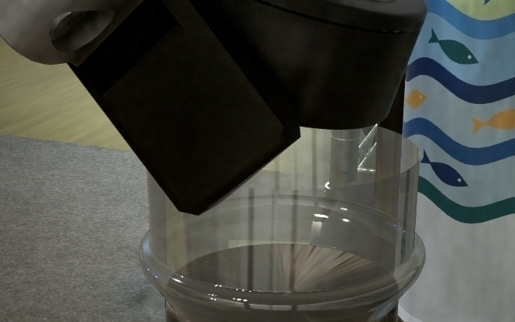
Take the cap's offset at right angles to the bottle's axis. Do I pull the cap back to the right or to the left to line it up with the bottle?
right

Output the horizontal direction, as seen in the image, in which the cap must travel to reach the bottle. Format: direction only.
right

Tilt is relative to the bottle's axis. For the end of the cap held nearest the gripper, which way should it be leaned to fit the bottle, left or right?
left

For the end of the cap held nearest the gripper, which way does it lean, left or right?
right

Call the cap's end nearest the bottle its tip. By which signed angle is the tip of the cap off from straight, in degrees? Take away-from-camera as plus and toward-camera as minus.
+7°

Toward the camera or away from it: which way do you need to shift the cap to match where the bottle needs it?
Toward

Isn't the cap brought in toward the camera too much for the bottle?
No

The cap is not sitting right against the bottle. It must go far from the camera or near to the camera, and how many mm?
Near to the camera, by 1.4 mm.
